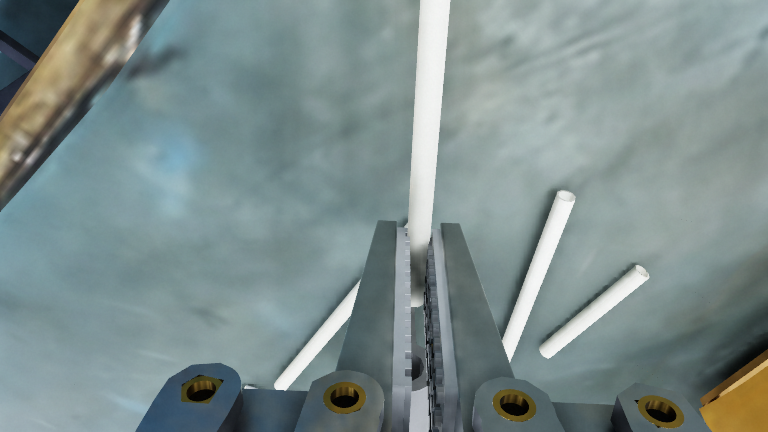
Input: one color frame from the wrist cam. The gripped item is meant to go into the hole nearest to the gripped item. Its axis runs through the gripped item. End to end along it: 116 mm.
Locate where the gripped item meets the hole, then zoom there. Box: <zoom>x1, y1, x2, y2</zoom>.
<zoom>260, 182, 510, 432</zoom>
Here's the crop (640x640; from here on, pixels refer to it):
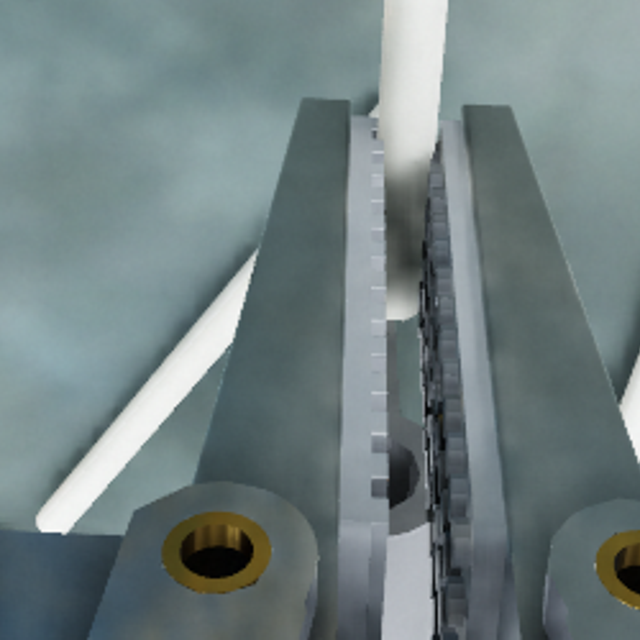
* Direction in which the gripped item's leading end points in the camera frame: [-0.02, 0.82, 0.58]
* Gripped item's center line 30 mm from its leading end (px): (412, 50)
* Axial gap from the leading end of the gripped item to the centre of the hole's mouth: 33.0 mm
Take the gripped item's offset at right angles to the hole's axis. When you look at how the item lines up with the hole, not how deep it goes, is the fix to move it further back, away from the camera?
Yes
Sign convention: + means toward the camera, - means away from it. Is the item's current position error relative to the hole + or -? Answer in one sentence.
The error is +.
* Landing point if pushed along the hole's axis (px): (378, 496)
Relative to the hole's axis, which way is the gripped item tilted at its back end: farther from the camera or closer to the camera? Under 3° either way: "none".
Farther
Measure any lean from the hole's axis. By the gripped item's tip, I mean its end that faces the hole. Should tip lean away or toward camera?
away
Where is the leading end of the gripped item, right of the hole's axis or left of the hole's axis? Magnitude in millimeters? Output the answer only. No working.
Right, 0.4 mm
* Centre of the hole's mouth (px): (377, 472)
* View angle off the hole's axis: 35°
